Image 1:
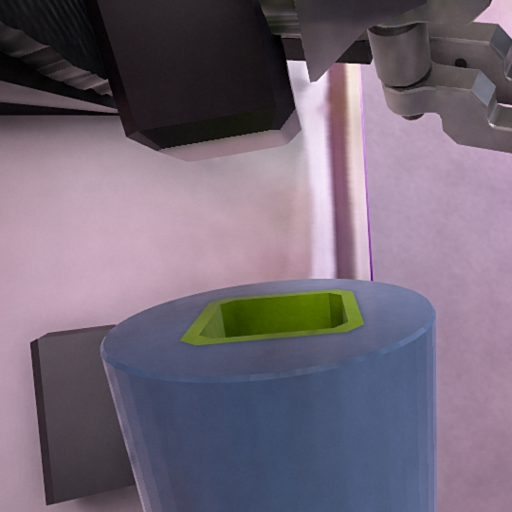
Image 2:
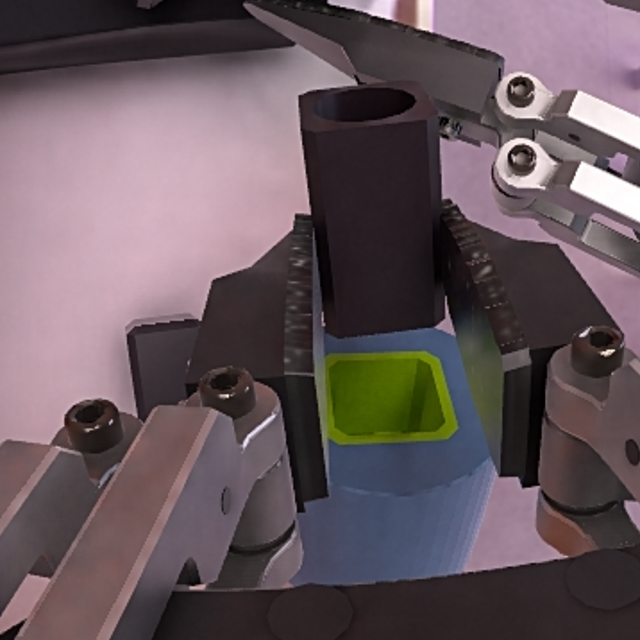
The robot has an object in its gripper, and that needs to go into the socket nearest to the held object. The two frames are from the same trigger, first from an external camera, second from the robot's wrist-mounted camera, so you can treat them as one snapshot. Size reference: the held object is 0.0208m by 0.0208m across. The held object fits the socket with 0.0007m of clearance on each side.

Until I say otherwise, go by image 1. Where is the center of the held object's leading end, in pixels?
[229, 147]
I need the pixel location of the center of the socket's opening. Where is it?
[278, 312]
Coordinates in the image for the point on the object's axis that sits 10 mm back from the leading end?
[208, 68]
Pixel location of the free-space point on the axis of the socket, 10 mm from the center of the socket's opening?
[271, 253]
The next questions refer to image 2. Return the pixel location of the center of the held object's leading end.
[380, 308]
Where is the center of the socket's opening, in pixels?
[385, 394]
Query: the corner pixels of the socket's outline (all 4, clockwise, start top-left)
[327, 361], [428, 357], [447, 430], [335, 436]
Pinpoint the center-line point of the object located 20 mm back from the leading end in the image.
[373, 209]
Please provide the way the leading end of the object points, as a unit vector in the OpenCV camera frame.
[0.13, 0.91, 0.39]
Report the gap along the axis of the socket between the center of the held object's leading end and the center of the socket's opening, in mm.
25.8
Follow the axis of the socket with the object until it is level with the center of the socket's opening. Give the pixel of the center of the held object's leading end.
[370, 409]
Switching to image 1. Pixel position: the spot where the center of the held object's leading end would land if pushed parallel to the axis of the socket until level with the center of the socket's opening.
[254, 321]
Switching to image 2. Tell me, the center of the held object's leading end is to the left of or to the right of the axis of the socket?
Left
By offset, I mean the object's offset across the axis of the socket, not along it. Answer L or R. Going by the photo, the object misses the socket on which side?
L
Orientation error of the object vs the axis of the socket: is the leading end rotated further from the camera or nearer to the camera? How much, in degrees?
3 degrees nearer
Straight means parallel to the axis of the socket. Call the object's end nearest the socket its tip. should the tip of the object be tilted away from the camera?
yes
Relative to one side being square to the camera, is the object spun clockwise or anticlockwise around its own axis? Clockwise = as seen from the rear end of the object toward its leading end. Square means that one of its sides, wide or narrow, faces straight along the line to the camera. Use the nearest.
Anticlockwise
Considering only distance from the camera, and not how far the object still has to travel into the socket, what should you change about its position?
Move it farther from the camera
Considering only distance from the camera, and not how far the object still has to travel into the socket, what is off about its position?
It is too close to the camera
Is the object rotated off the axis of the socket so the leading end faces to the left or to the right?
Right
